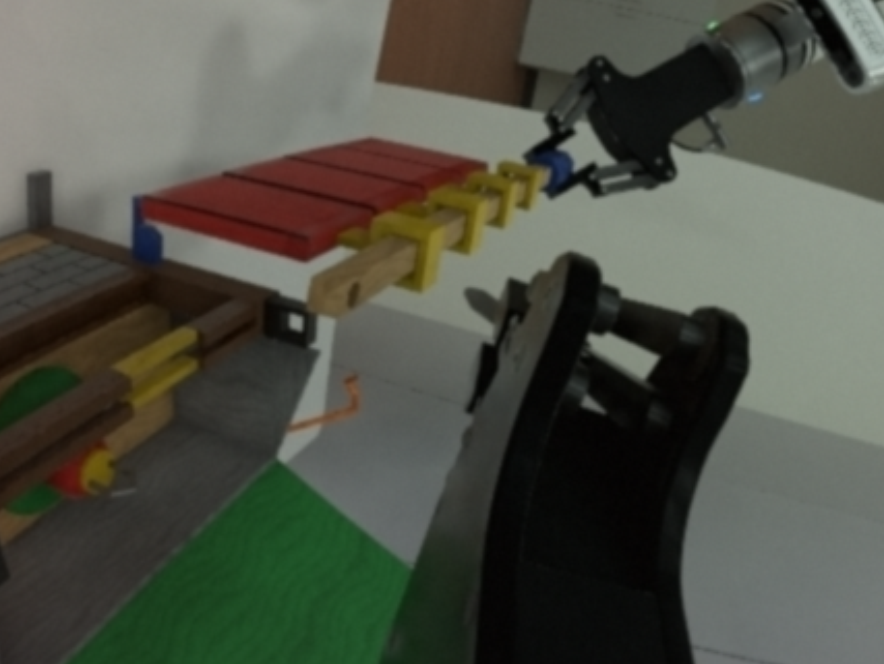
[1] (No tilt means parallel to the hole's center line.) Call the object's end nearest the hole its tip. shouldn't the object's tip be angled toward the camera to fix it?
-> yes
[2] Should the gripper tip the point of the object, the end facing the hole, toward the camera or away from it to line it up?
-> Toward the camera
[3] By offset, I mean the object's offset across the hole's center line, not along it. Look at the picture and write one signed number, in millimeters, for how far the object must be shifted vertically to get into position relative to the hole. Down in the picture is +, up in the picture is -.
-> +8 mm
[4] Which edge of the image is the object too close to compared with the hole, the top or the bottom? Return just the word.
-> top
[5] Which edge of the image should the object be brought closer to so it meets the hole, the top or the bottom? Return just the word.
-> bottom
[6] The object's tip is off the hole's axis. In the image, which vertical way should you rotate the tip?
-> Down
